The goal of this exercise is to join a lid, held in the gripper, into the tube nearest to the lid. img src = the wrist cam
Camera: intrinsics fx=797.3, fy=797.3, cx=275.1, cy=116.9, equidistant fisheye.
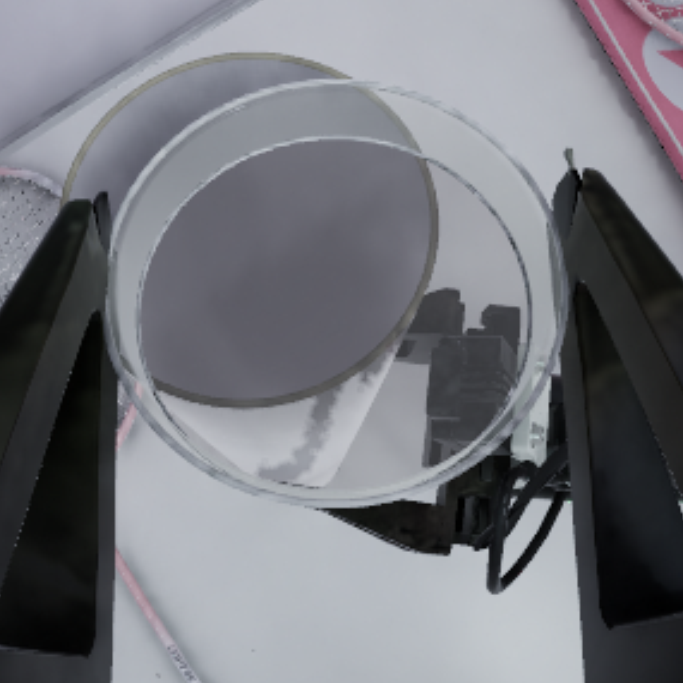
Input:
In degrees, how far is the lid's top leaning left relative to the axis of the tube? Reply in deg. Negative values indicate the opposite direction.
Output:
0
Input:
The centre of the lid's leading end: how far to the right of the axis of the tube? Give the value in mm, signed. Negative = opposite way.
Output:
12.9
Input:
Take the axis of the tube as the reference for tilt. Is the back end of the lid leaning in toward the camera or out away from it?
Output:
away
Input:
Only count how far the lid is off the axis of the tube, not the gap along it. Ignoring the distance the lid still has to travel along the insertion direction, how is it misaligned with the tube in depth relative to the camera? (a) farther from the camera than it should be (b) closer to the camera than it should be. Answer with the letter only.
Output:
b
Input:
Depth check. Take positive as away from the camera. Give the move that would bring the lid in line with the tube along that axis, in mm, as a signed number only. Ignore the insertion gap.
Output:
+18.2
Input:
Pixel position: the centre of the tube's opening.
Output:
(244, 213)
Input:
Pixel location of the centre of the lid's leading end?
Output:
(334, 303)
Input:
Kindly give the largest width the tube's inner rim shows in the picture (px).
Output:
367
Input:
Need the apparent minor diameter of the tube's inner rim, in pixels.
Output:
338
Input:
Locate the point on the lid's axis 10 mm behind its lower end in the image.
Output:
(334, 276)
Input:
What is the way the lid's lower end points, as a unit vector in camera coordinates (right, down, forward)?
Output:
[0.06, 0.58, 0.81]
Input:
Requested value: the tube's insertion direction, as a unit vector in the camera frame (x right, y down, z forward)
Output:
[0.04, 0.49, 0.87]
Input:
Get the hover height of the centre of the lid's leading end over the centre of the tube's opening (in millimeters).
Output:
4.7
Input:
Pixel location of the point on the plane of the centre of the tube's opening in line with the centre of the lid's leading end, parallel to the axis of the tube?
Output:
(333, 311)
